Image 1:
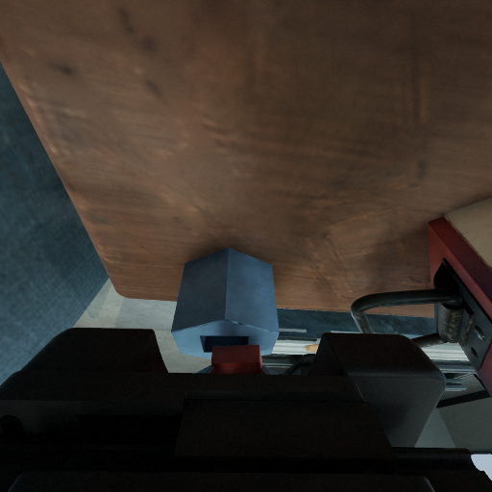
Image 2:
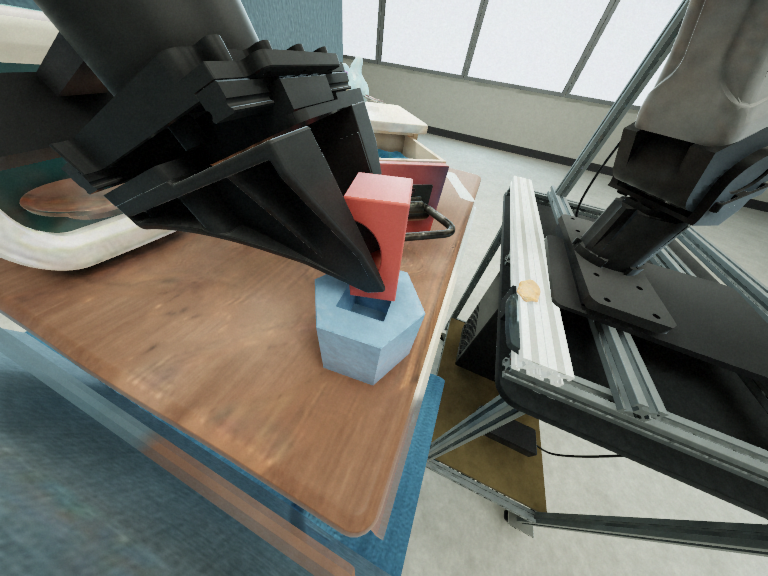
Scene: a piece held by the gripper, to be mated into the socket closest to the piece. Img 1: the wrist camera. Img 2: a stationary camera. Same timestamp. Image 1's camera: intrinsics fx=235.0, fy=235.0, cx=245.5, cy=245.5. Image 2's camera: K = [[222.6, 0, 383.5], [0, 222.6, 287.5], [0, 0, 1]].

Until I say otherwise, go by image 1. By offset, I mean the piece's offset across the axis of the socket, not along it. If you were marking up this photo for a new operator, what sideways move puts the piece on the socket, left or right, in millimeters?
Left, 8.5 mm

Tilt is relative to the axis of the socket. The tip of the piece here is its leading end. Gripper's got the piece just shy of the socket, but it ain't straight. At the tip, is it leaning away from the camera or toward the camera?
Away

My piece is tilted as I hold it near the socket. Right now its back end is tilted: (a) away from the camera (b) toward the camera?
b

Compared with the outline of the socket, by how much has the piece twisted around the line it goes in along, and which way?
Anticlockwise, 9°.

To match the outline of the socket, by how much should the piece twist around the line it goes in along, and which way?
Clockwise, 9°.

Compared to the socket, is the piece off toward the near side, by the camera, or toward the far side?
Toward the far side, 1.8 mm.

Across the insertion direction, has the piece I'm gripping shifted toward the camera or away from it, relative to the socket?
It has shifted away from the camera.
